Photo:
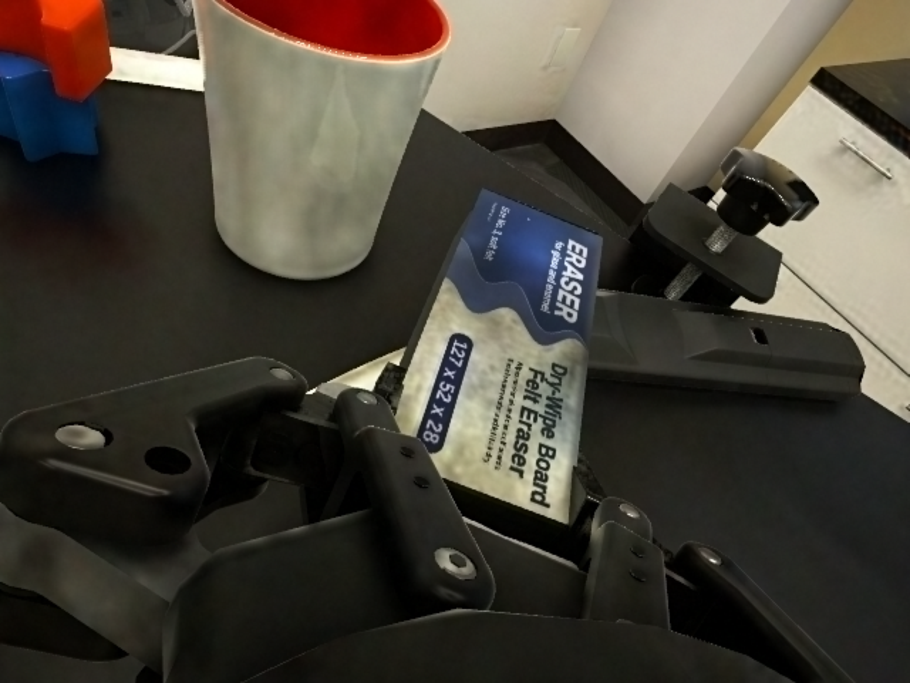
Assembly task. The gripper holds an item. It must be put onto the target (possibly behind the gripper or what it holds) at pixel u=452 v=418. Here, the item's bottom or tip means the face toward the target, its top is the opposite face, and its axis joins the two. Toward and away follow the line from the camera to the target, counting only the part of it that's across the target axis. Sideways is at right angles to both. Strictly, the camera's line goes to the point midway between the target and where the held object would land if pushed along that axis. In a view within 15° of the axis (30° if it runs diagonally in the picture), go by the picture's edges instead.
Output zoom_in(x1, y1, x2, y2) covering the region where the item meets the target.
zoom_in(200, 100, 710, 610)
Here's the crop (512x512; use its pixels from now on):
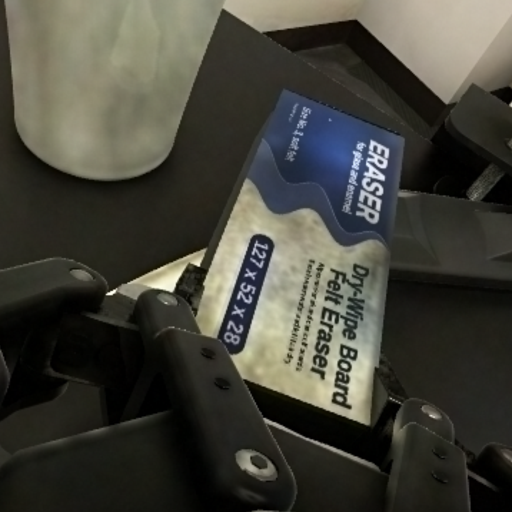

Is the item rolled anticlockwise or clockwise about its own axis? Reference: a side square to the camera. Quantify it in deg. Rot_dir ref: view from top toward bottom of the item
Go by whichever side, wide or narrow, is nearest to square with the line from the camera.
9 degrees anticlockwise

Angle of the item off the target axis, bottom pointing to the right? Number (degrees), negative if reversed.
1

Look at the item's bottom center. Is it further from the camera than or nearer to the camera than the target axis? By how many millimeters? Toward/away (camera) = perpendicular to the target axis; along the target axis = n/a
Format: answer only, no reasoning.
0 mm
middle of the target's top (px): (253, 319)
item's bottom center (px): (282, 270)
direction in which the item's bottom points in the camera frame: [-0.29, 0.62, 0.73]

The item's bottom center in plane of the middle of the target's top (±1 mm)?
no
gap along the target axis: 33 mm
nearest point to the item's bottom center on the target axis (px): (281, 271)
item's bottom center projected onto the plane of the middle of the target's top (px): (253, 318)
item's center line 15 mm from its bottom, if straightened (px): (297, 244)
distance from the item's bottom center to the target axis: 0 mm
